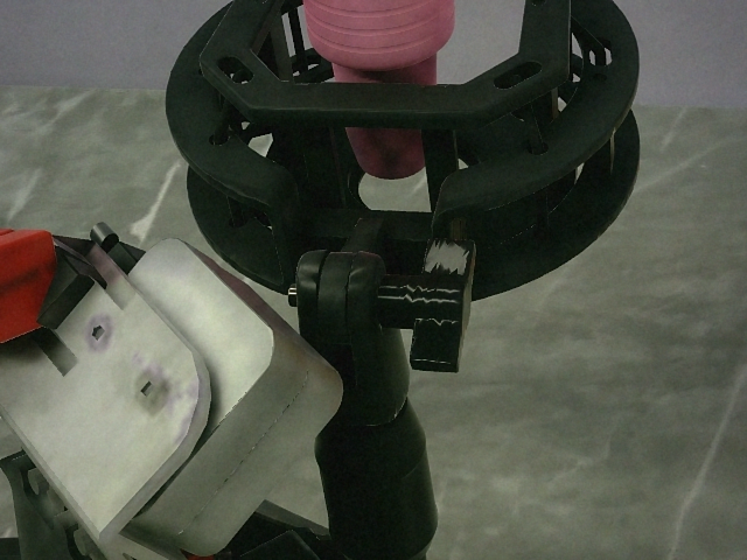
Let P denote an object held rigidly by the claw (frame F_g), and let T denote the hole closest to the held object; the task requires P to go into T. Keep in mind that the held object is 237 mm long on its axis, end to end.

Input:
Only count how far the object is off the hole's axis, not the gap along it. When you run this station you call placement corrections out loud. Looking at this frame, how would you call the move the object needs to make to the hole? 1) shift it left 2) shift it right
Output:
2

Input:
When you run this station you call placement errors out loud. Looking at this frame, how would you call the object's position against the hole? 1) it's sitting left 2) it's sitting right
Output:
1

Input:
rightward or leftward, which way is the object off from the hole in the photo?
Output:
leftward

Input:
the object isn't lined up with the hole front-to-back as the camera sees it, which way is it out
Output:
forward, toward the camera

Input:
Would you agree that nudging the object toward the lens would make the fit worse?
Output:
Yes
